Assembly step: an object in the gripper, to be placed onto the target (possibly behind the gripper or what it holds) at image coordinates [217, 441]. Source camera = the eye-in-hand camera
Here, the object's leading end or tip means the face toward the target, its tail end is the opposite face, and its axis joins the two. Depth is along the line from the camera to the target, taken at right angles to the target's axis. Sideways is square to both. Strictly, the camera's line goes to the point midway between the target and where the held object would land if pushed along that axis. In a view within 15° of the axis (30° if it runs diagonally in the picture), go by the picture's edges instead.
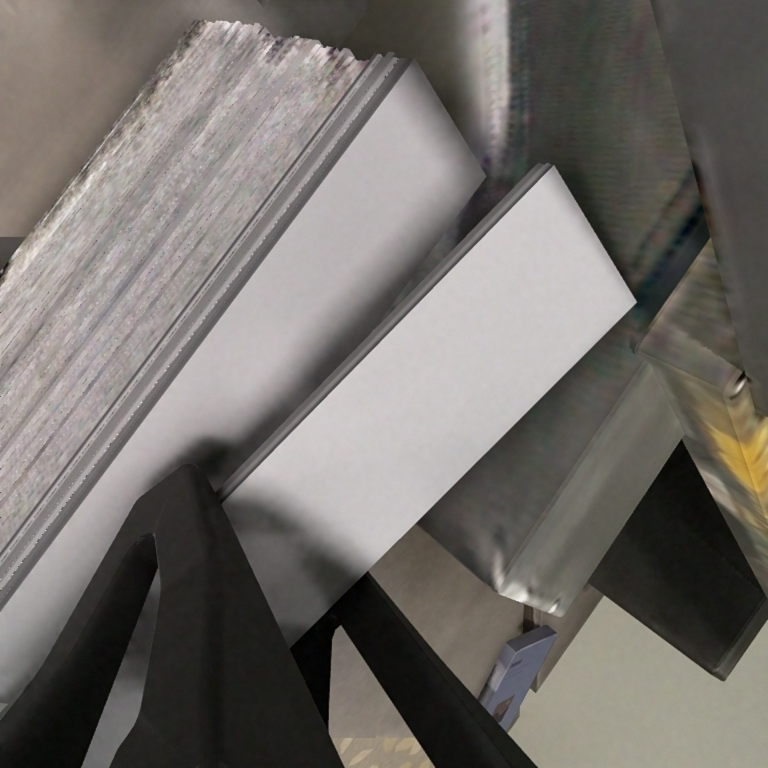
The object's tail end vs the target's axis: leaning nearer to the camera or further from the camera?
Nearer
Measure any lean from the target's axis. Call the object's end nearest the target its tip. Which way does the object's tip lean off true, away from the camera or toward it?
Away
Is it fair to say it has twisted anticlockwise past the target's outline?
No
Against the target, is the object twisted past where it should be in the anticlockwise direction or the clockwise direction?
clockwise
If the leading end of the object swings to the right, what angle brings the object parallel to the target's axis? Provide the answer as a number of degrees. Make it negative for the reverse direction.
-12
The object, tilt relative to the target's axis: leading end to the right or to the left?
Right
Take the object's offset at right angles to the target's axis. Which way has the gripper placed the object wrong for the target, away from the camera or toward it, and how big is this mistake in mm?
Away from the camera, 3 mm.
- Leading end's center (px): (292, 528)
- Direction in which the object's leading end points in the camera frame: [-0.40, -0.45, 0.80]
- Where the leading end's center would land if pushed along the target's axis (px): (221, 454)
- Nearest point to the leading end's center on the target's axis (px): (290, 515)
